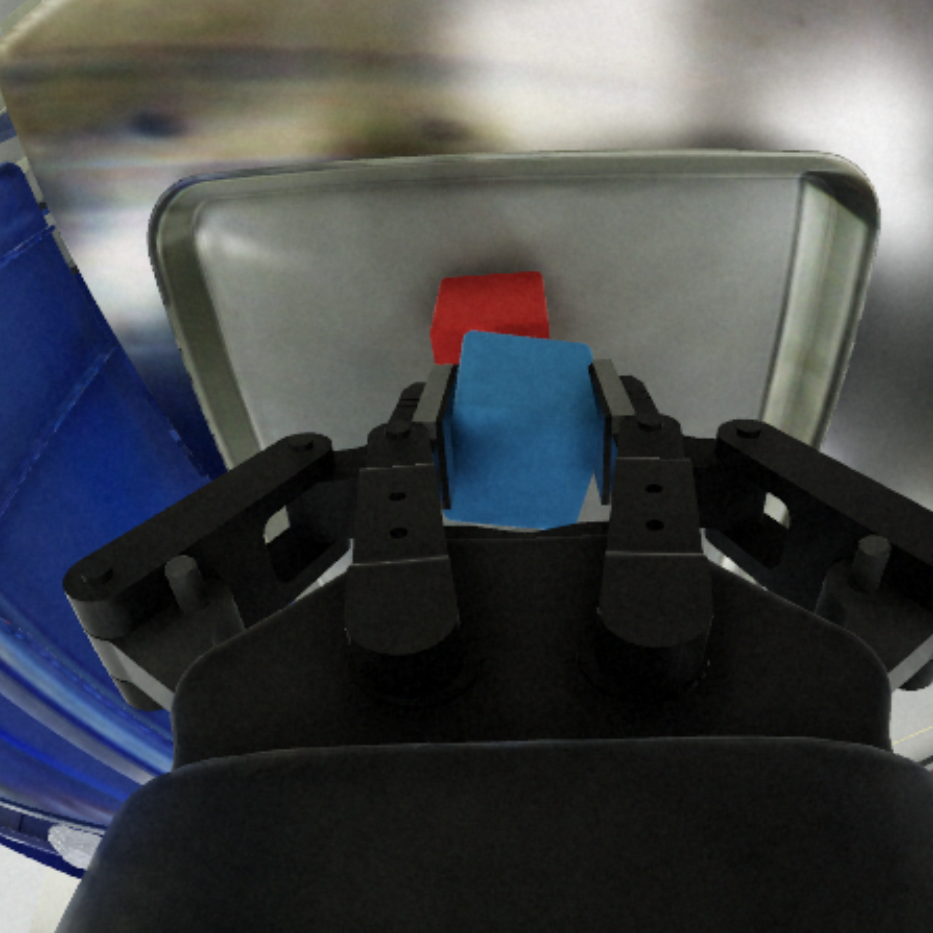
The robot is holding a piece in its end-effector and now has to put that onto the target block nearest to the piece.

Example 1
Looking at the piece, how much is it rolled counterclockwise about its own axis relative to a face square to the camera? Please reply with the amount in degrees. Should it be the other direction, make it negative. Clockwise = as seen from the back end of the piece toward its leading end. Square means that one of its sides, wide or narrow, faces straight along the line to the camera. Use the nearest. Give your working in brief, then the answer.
Across its leading end, its midline runs from (458, 383) to (577, 396)
Square to the camera, that would run from (458, 391) to (578, 389)
So it's rolled about 9° clockwise
Answer: -9
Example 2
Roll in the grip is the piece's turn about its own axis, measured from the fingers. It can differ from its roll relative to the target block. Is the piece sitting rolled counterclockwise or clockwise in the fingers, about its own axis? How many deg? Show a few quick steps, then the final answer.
Across its leading end, its midline runs from (458, 383) to (577, 396)
Square in the fingers, that would run from (458, 392) to (578, 388)
So it's rolled about 10° clockwise
Answer: clockwise, 10°
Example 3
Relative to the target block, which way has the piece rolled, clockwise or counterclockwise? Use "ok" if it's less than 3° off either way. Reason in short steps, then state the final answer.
Across its leading end, its midline runs from (458, 383) to (577, 396)
Matched to the target block, that would run from (459, 394) to (578, 386)
So it's rolled about 12° clockwise
Answer: clockwise
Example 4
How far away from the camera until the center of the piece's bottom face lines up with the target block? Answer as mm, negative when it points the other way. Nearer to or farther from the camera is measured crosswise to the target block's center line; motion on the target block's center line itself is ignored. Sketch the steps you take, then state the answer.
Leading end at (518, 390), target block at (494, 381)
Gap along the axis ≈ 16.0 mm
Pushed straight on, it lands at (517, 358)
Its miss has a component of 22.8 px closer to the camera
Scale that way ≈ 2.63 px/mm
Offset = 22.8 / 2.63 = 8.7 mm
Answer: 8.7
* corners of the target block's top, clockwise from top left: (429, 332), (547, 324), (552, 424), (446, 430)
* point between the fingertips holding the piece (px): (523, 405)
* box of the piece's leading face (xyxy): [453, 326, 591, 445]
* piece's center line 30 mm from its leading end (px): (520, 464)
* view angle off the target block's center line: 37°
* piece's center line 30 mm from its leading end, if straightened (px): (521, 466)
